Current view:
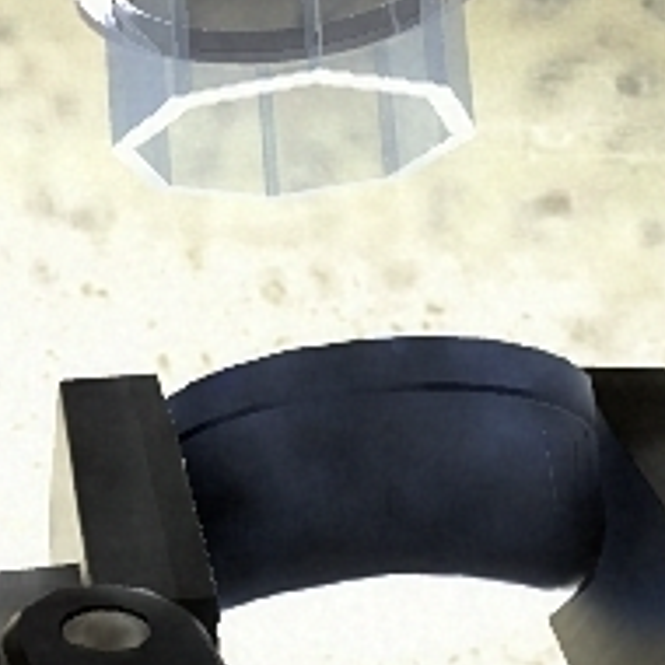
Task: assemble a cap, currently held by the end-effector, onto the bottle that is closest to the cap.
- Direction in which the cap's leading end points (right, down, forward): [-0.03, -0.95, 0.30]
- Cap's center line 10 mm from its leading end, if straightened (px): (371,547)
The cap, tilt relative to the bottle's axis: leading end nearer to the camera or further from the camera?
Further
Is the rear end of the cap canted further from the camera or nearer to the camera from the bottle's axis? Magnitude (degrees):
4° nearer
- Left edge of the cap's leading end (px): (139,433)
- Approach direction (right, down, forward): [-0.02, -0.97, 0.23]
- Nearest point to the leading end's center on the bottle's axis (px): (311,416)
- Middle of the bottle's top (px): (293,143)
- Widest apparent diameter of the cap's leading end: 450 px
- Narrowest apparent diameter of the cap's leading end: 138 px
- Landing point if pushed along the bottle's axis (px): (342,138)
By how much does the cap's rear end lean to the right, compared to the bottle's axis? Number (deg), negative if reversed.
1
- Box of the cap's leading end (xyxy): [144, 333, 591, 478]
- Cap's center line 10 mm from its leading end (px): (375,545)
